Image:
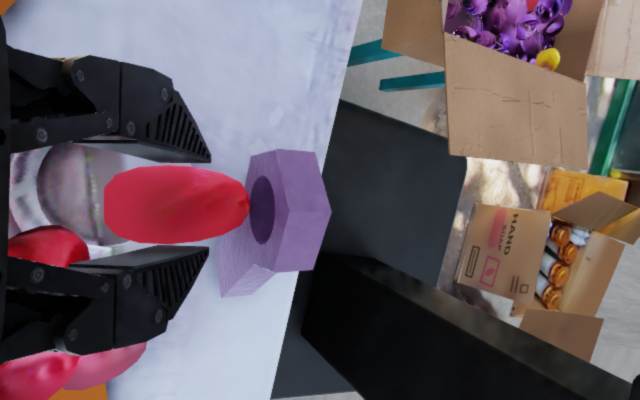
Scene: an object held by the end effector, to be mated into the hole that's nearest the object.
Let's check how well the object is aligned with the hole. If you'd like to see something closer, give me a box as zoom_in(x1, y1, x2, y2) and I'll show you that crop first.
zoom_in(0, 60, 290, 350)
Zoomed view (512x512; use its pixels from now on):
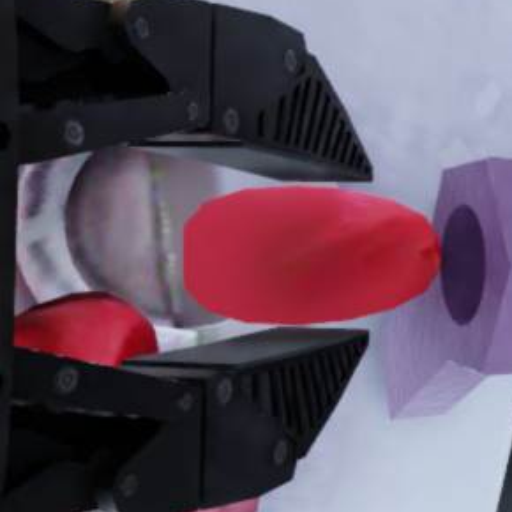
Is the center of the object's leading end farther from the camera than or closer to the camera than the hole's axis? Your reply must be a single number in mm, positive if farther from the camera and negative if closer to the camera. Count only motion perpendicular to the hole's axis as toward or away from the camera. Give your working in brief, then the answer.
Leading end at (438,253), hole at (461,264)
Gap along the axis ≈ 1.6 mm
Pushed straight in, it lands at (443,253)
Its miss has a component of 17.8 px farther from the camera
Scale that way ≈ 1.22 px/mm
Offset = 17.8 / 1.22 = 14.6 mm
Answer: 14.6
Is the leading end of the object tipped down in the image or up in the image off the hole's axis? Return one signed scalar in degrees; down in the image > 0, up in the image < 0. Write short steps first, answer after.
Leading end at (438,253)
50 mm back along its center line: (257,255)
If it were straight, that would be at (258,251)
The difference has a component of 3.8 px down in the image
At about 3.72 px/mm, that's 3.8 / 3.72 = 1.0 mm
Its rear end leans asin(1.0 / 50) = 1° that way, so its leading end points up in the image
Answer: -1
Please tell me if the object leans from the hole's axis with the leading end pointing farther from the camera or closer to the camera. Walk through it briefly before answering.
If it were straight, the object would be seen about 70° from end-on
It's seen about 76° from end-on
Its rear end leans 76 - 70 = 6° farther from the camera, so its leading end points closer to the camera
Answer: Closer
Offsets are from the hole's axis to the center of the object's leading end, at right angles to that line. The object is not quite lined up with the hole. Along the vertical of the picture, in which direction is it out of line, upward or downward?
Upward
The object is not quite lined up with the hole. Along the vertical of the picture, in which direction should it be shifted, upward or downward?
Downward
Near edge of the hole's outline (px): (485,265)
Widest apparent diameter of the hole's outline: 123 px
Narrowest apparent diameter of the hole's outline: 45 px
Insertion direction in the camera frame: [0.87, 0.02, 0.50]
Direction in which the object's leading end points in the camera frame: [0.91, 0.00, 0.41]
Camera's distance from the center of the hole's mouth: 20.5 cm
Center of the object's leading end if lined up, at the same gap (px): (455,264)
